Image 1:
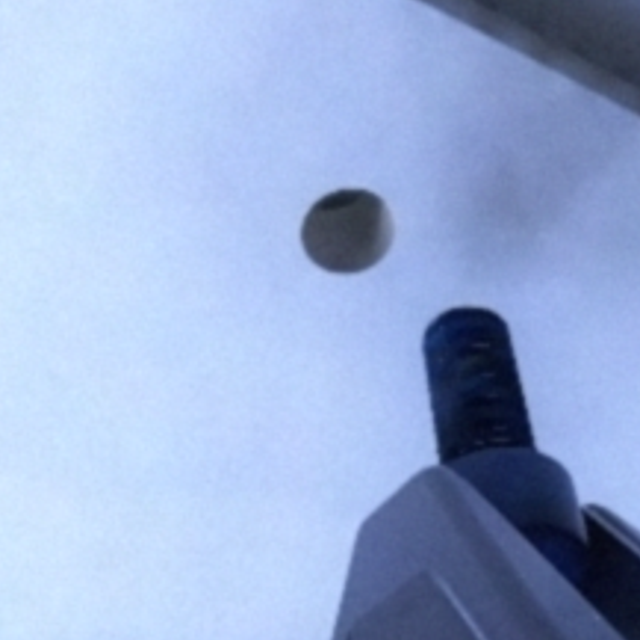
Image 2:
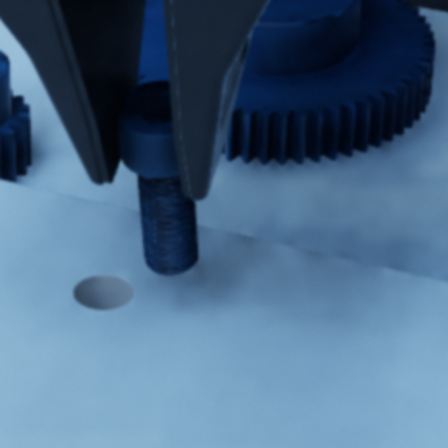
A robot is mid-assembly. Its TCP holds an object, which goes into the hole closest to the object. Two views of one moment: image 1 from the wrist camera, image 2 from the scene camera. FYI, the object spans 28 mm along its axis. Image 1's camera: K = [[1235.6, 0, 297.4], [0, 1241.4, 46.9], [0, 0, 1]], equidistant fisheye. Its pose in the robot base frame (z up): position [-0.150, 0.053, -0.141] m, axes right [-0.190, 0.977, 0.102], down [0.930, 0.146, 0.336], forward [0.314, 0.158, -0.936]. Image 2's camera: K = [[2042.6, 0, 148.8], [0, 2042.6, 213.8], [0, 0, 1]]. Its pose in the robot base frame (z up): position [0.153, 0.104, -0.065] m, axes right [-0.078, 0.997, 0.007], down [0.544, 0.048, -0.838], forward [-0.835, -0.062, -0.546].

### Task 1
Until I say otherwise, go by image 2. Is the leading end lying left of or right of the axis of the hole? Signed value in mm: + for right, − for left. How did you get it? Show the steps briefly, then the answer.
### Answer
Leading end at (171, 256), hole at (103, 291)
Gap along the axis ≈ 9.9 mm
Pushed straight in, it lands at (170, 311)
Its miss has a component of 66.9 px right
Scale that way ≈ 6.65 px/mm
Offset = 66.9 / 6.65 = 10.1 mm
Answer: +10.1

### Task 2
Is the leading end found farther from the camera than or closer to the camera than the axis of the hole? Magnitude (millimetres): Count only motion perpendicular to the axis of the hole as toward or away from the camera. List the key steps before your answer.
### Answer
Image 2: leading end at (171, 256), hole at (103, 291)
Image 1: leading end at (464, 336), hole at (349, 232)
Let g be the gap along the axis, d the offset away from image 2's camera, and s the offset to the right in image 2
s ≈ 10.1 mm
In image 2 it looks 5.0 mm out along the axis: 0.82 g + 0.58 d - 0.01 s = 5.0
In image 1 it looks 12.2 mm out along the axis: 0.49 g - 0.81 d + 0.32 s = 12.2
Solving: g = 9.8 mm, d = -5.1 mm
Answer: closer, 5.1 mm

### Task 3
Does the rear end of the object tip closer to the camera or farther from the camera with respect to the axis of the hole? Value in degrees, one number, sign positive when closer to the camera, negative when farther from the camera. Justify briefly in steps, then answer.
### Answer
If it were straight, the object would be seen about 56° from end-on
It's seen about 48° from end-on
Its rear end leans 56 - 48 = 8° closer to the camera, so its leading end points farther from the camera
Answer: +8
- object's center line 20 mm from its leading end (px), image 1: (495, 498)
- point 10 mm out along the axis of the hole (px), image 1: (365, 285)
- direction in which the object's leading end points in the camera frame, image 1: [-0.02, -0.46, 0.89]
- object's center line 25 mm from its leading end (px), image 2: (161, 123)
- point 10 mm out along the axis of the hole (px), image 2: (103, 236)
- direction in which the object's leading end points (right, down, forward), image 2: [0.06, 0.75, 0.66]
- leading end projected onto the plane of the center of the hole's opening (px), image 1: (442, 281)

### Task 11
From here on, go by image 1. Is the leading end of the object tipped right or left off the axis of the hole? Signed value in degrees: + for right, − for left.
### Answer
+7

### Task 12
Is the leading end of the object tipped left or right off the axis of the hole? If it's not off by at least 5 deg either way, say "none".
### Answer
right
